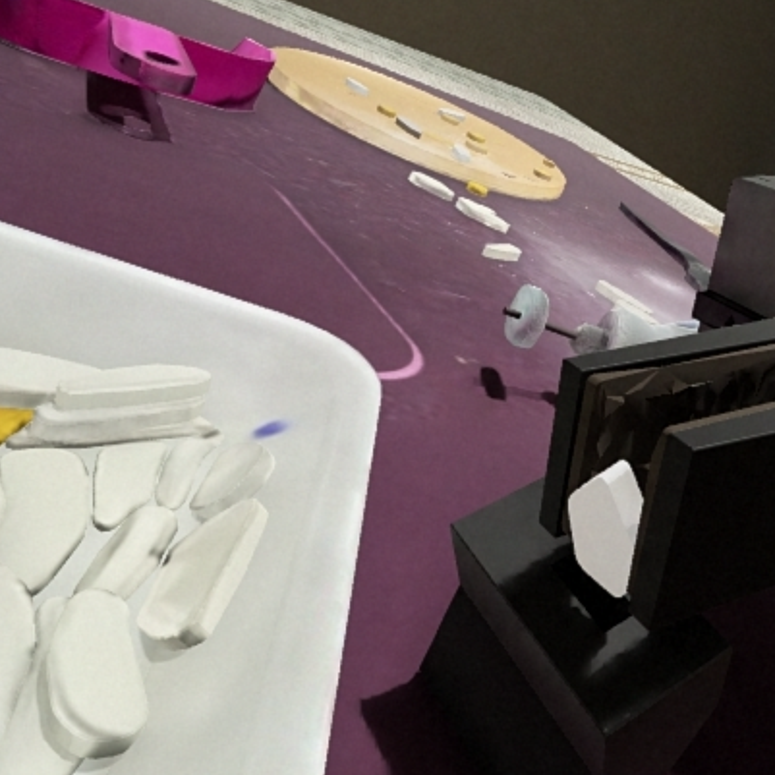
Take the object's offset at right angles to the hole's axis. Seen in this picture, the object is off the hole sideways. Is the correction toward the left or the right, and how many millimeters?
Toward the left, 2.2 mm
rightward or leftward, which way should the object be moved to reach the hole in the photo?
leftward
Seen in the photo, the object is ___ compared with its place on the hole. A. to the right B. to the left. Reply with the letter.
A
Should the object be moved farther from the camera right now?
Yes
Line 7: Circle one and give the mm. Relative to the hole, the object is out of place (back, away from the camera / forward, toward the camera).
Forward, toward the camera, 2.4 mm
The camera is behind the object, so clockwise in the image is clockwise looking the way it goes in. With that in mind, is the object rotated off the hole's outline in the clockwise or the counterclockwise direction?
It's rotated off in the counterclockwise direction.
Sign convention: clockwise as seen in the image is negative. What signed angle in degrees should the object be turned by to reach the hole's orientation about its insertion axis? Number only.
-10
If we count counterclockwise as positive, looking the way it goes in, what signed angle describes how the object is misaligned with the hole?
10°
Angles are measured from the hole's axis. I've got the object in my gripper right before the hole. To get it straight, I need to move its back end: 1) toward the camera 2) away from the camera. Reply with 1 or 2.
1
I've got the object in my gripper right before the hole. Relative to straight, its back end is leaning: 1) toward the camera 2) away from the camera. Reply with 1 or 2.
2
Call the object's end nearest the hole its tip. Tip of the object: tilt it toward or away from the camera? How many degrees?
Away, 2°
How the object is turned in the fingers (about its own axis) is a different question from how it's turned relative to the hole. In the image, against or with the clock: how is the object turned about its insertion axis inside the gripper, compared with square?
against the clock
